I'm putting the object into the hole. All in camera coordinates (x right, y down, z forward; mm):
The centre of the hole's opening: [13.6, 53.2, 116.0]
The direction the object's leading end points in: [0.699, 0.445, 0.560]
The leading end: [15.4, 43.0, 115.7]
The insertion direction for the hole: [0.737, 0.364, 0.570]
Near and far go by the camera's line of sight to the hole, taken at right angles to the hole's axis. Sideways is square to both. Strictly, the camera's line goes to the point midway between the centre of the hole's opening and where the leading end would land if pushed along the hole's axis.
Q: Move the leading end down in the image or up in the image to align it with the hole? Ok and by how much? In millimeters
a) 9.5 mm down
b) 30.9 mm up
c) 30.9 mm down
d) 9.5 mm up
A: a
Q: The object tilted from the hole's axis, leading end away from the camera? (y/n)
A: yes
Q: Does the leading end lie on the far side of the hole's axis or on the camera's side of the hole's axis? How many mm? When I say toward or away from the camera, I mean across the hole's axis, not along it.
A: camera's side, 3.1 mm
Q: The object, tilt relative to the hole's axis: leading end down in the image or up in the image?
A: down
